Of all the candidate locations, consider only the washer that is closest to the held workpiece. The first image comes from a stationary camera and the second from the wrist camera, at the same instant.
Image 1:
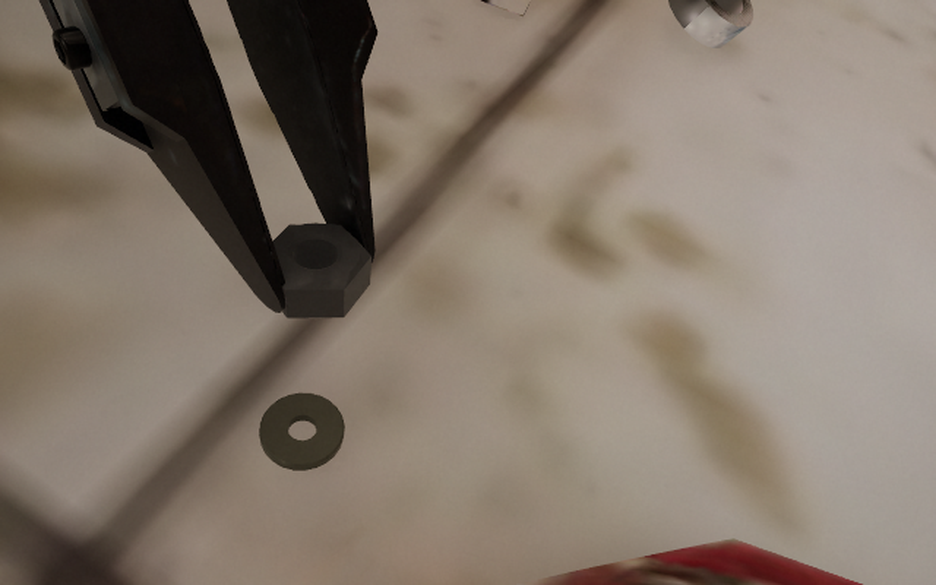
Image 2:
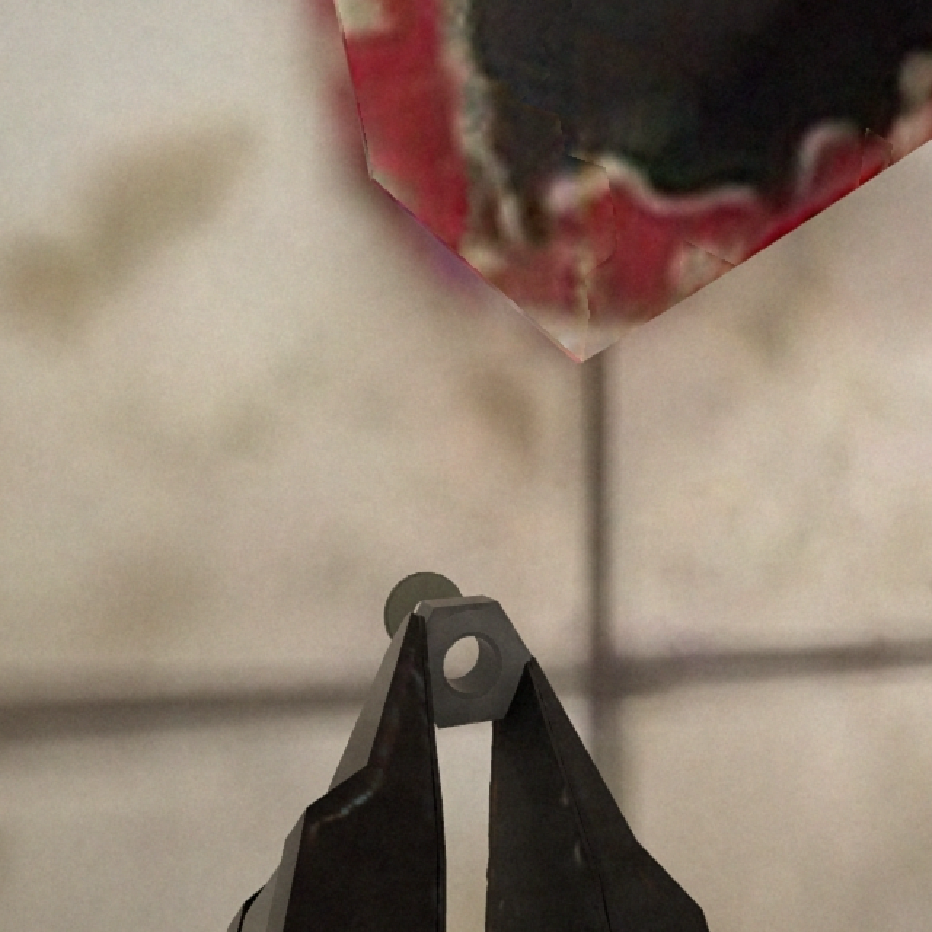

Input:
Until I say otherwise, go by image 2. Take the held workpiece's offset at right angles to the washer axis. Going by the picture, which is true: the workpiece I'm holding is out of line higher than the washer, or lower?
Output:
lower

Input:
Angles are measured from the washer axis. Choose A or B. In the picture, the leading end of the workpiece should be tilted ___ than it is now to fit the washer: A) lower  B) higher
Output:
A

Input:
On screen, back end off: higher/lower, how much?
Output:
Lower, 6°

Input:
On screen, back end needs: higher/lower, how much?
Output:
Higher, 6°

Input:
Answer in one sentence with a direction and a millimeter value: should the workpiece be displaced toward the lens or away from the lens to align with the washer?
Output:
It should be displaced 6 mm away from the lens.

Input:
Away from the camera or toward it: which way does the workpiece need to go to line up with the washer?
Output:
away

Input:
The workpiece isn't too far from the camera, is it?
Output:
No, it isn't.
